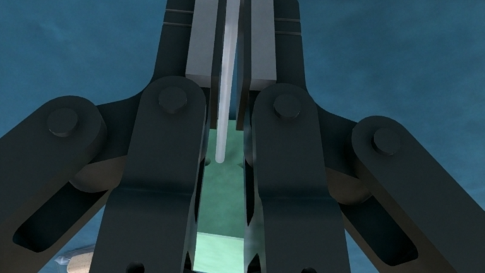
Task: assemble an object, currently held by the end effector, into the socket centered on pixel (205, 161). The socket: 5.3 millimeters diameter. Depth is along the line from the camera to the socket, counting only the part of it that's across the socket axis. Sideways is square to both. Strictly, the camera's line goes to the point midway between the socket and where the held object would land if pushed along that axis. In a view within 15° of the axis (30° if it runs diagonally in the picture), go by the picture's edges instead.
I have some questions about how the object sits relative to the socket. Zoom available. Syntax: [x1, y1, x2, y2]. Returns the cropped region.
[170, 100, 270, 200]
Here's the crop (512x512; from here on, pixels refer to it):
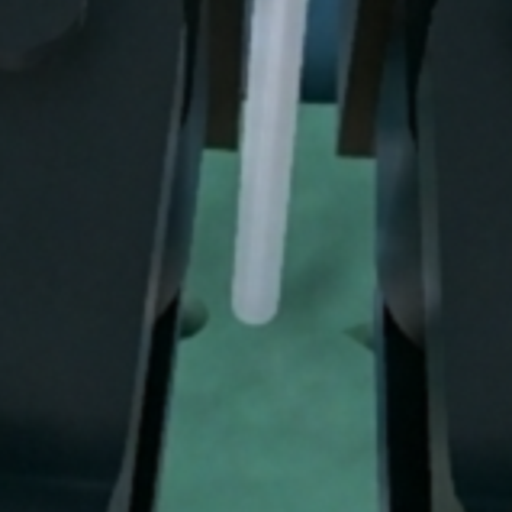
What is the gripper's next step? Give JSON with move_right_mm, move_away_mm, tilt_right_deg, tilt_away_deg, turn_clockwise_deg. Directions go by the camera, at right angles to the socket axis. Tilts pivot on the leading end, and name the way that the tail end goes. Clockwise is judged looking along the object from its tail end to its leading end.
{"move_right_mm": -6.8, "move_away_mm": 5.2, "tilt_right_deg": -11, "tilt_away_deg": 13, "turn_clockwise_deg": 0}
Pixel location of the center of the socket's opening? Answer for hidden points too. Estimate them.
(182, 317)
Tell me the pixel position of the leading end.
(254, 307)
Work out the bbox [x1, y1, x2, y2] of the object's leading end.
[231, 287, 277, 327]
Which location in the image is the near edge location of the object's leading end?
(261, 327)
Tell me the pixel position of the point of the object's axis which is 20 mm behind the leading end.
(263, 197)
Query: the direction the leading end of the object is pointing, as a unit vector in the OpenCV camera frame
[-0.09, 0.53, 0.84]
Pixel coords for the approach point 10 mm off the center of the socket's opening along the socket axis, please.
(156, 255)
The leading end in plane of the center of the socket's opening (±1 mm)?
no
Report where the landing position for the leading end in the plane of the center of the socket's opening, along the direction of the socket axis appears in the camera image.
(262, 329)
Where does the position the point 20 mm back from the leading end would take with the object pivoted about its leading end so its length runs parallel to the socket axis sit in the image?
(204, 172)
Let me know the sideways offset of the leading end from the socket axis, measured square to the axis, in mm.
9 mm
